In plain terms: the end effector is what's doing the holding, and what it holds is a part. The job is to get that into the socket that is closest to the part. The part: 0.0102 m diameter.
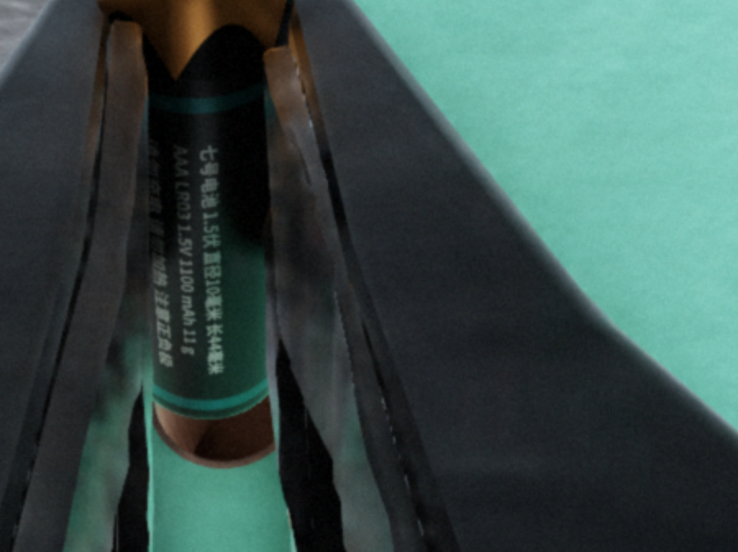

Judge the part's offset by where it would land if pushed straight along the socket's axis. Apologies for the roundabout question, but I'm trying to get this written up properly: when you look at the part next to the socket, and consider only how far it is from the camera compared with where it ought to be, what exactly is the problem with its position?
It's too close to the camera
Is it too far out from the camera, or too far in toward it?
Too far in toward the camera, 1.9 mm.
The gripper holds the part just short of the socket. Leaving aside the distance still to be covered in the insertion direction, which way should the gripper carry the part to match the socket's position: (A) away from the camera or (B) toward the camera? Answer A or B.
A
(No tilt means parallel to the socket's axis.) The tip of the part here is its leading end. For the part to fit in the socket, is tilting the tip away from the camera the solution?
Yes
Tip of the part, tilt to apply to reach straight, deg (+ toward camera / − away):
-12.0°
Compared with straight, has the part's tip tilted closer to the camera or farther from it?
Closer to the camera.
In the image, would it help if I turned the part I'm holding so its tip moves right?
Yes
